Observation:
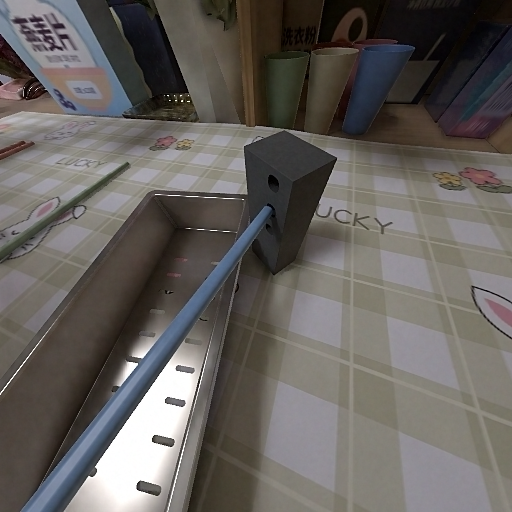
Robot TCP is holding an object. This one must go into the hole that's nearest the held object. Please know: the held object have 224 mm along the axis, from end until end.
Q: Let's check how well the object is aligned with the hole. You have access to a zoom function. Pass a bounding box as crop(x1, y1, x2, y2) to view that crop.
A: crop(190, 160, 290, 260)
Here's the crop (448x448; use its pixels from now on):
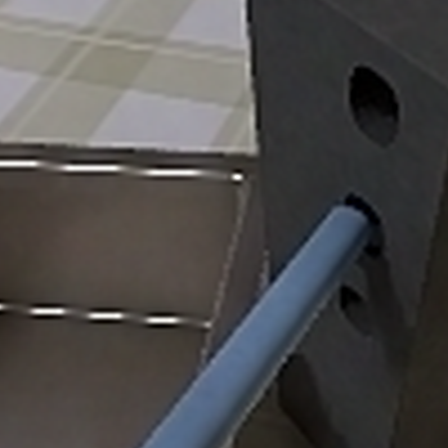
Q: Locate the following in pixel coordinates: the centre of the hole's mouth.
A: (363, 226)
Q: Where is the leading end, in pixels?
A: (354, 221)
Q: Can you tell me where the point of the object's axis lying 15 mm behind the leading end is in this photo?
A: (286, 311)
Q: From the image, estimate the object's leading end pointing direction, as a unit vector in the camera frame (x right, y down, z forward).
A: [0.50, -0.75, 0.44]
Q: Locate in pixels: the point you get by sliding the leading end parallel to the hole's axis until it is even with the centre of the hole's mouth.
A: (365, 215)
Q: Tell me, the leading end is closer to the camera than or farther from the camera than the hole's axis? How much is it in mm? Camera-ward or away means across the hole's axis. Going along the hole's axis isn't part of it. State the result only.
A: 1.5 mm closer
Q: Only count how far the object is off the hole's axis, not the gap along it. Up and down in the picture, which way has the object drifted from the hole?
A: Up
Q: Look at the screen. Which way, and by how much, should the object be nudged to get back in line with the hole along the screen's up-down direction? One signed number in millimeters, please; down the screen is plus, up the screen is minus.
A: +1.0 mm
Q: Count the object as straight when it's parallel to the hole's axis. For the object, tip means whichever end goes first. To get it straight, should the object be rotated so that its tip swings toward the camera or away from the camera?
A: Toward the camera
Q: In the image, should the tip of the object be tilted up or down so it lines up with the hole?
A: down
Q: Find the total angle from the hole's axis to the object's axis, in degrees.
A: 23
